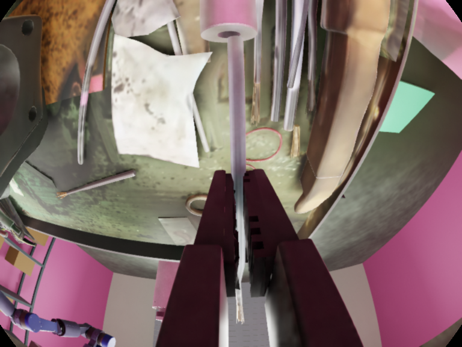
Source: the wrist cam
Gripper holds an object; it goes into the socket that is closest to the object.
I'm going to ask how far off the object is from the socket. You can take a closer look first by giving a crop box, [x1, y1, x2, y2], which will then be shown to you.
[180, 20, 280, 120]
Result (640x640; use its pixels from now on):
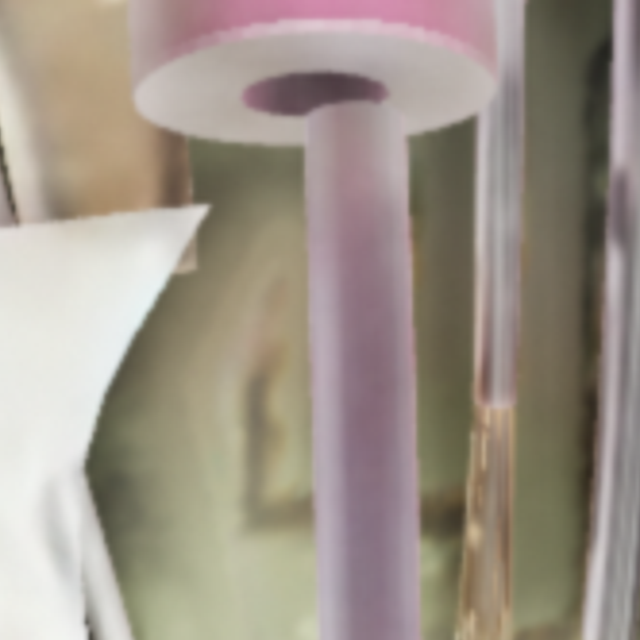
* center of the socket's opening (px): [315, 95]
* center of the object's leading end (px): [354, 117]
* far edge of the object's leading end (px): [354, 132]
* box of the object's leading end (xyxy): [304, 101, 404, 132]
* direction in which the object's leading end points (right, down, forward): [-0.03, -0.93, -0.36]
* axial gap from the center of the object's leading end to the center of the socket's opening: 2 mm
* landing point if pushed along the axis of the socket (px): [353, 83]

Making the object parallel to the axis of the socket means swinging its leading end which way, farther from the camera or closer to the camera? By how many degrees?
closer, 1°

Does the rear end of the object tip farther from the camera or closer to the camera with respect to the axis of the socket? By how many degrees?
closer, 1°

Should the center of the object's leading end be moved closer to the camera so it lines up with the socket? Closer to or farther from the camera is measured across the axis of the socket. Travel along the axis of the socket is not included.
no

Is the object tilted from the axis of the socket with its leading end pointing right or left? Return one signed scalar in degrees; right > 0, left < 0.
0
